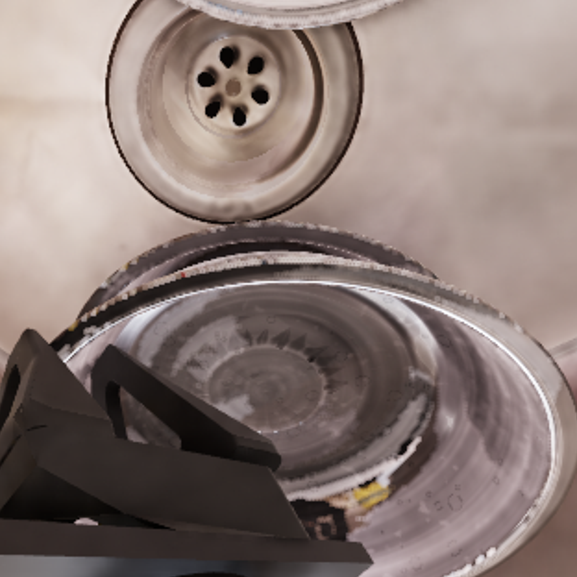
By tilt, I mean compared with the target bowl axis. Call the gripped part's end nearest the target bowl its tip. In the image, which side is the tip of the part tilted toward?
Left
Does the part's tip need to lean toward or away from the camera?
It needs to lean toward the camera.
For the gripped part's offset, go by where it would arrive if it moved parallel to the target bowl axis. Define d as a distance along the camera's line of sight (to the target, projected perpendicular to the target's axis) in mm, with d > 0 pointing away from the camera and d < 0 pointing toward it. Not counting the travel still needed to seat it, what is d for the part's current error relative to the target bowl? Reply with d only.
-18.7
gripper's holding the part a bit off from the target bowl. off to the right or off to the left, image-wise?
to the right
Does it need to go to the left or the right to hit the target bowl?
left
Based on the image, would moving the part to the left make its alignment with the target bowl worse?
No
